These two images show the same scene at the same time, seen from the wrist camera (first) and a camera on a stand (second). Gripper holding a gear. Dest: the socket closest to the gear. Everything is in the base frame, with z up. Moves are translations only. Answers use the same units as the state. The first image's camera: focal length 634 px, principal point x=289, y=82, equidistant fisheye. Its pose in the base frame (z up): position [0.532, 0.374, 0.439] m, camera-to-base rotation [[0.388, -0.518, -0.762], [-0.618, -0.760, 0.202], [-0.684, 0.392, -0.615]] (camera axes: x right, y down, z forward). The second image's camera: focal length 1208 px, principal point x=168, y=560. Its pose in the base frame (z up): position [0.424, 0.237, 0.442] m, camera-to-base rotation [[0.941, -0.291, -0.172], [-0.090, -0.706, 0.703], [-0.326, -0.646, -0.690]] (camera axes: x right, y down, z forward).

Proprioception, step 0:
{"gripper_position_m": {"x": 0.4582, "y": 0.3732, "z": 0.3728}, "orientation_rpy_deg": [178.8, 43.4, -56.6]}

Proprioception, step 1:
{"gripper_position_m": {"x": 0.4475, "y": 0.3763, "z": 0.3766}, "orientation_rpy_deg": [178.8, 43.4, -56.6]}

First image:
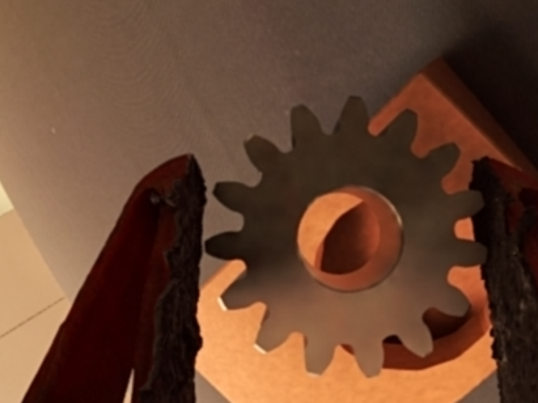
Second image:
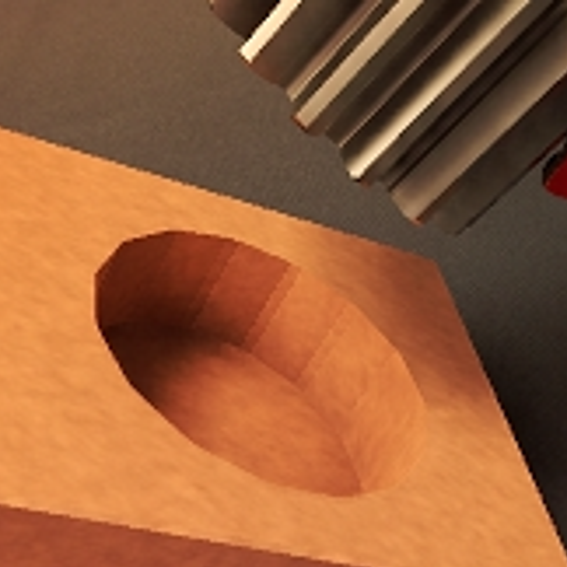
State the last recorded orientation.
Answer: [178.8, 43.4, -56.6]
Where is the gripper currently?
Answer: {"x": 0.4475, "y": 0.3763, "z": 0.3766}
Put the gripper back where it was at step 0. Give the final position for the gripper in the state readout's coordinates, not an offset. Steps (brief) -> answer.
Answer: Now at {"x": 0.4475, "y": 0.3763, "z": 0.3766}
Move by {"x": 0.0107, "y": -0.0031, "z": -0.0038}
x: 0.4475 + 0.0107 = 0.4582
y: 0.3763 - 0.0031 = 0.3732
z: 0.3766 - 0.0038 = 0.3728
Answer: {"x": 0.4582, "y": 0.3732, "z": 0.3728}
